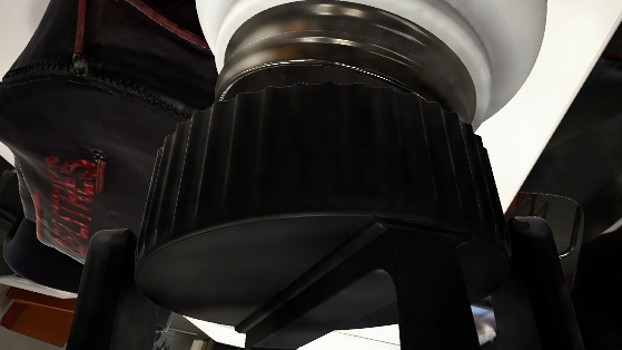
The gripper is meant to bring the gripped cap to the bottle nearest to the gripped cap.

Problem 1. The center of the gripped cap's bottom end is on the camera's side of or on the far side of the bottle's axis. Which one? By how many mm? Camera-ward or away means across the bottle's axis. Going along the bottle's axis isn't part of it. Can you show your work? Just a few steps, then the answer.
Leading end at x=324, y=182, bottle at x=335, y=146
Gap along the axis ≈ 10.9 mm
Pushed straight on, it lands at x=334, y=140
Its miss has a component of 6.2 px towards the camera
Scale that way ≈ 2.27 px/mm
Offset = 6.2 / 2.27 = 2.7 mm
Final answer: 2.7 mm to the camera's side
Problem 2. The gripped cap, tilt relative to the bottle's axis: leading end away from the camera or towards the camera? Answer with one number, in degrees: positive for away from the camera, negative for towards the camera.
3
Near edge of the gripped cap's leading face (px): x=347, y=79
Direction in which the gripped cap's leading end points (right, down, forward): [-0.04, -0.85, 0.53]
